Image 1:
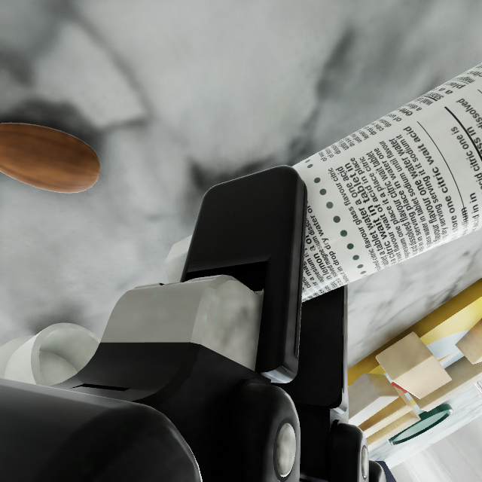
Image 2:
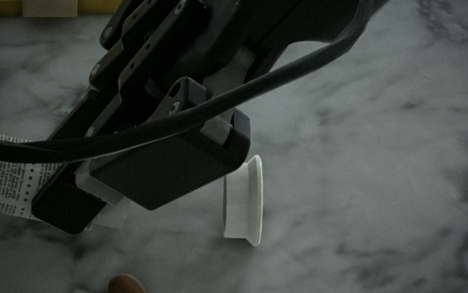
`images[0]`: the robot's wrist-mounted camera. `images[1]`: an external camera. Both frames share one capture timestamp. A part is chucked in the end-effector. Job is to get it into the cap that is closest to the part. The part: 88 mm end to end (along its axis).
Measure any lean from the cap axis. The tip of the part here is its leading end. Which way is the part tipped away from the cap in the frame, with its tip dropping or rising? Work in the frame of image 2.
dropping

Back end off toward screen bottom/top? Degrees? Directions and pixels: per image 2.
Toward screen top, 10.7°

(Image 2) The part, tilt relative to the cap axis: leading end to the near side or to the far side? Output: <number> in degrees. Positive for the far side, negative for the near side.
9.3

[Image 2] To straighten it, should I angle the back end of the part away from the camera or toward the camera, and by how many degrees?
Away from the camera, 9.3 degrees

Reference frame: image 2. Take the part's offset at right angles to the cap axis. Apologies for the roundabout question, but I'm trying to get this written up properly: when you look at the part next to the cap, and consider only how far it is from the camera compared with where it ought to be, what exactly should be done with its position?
Move it closer to the camera
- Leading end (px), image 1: (193, 286)
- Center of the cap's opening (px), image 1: (81, 369)
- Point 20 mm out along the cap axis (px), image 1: (139, 326)
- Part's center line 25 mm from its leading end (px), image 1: (280, 244)
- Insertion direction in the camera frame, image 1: [-0.80, 0.60, 0.11]
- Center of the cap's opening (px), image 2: (224, 200)
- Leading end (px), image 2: (127, 198)
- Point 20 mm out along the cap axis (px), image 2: (172, 199)
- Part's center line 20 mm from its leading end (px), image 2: (76, 188)
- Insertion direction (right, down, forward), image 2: [1.00, 0.02, 0.06]
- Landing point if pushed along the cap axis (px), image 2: (224, 200)
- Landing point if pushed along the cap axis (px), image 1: (85, 367)
